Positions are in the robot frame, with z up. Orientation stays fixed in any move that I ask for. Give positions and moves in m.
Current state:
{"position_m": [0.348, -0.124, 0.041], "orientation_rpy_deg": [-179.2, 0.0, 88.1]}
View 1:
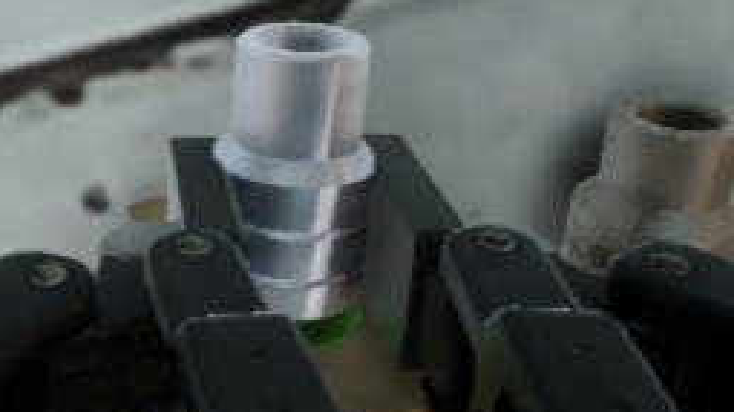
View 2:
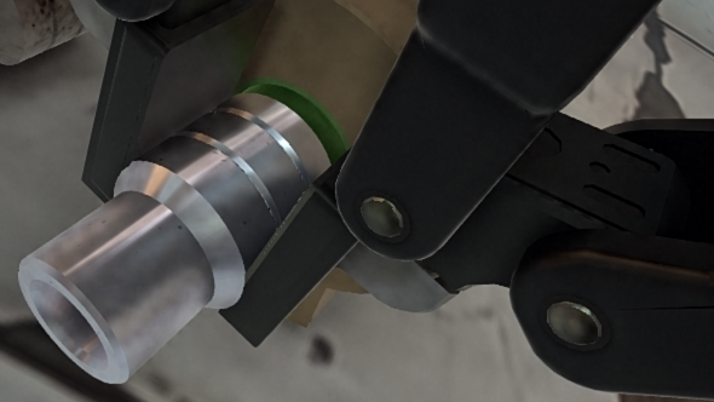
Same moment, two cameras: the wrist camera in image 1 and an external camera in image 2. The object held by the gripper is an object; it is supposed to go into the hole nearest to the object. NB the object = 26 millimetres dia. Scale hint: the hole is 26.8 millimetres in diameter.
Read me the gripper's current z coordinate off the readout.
0.041 m
